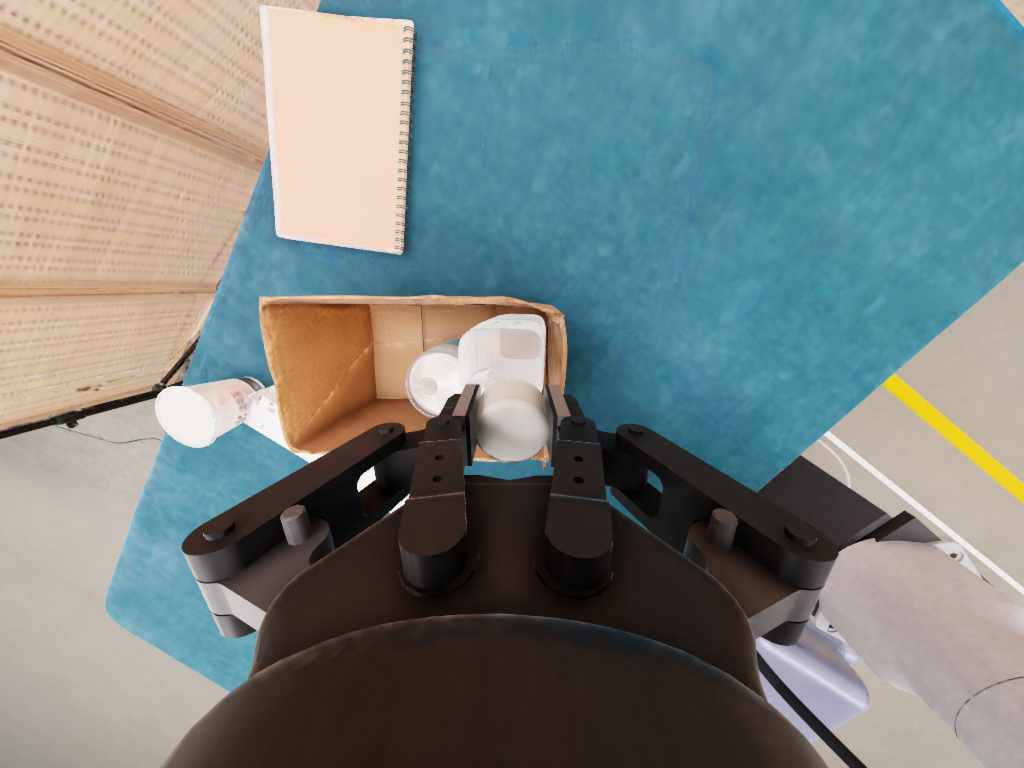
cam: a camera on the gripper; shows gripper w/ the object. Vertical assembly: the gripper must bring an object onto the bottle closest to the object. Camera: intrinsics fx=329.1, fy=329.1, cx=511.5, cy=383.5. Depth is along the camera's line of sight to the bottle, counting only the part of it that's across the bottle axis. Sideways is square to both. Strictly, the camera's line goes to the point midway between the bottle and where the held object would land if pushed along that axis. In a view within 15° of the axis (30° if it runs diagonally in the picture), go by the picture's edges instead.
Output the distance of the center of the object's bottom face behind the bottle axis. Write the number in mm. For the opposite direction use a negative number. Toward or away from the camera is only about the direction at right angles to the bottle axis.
-7.0

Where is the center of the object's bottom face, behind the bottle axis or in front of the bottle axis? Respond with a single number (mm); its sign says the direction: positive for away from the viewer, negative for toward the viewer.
-7.0

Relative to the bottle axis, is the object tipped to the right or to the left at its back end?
Right

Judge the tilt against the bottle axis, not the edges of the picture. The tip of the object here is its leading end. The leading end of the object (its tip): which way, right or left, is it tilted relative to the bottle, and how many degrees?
Left, 9°

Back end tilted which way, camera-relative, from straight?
Away from the camera.

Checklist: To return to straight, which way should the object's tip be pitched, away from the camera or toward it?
The tip should be pitched 6° away from the camera.

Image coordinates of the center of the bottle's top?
[486, 400]

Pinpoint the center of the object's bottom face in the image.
[512, 409]

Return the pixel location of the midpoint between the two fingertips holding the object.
[512, 408]

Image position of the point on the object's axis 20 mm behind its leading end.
[511, 433]

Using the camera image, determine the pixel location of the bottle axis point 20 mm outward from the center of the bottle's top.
[477, 415]

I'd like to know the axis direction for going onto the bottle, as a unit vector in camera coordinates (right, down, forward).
[0.11, -0.28, 0.95]

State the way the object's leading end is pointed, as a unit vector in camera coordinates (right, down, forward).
[0.02, -0.43, 0.90]

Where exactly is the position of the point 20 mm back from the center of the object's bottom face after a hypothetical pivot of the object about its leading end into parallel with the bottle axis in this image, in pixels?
[506, 426]

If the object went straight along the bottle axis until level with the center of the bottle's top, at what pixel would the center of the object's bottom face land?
[515, 400]

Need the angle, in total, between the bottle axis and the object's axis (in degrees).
11°
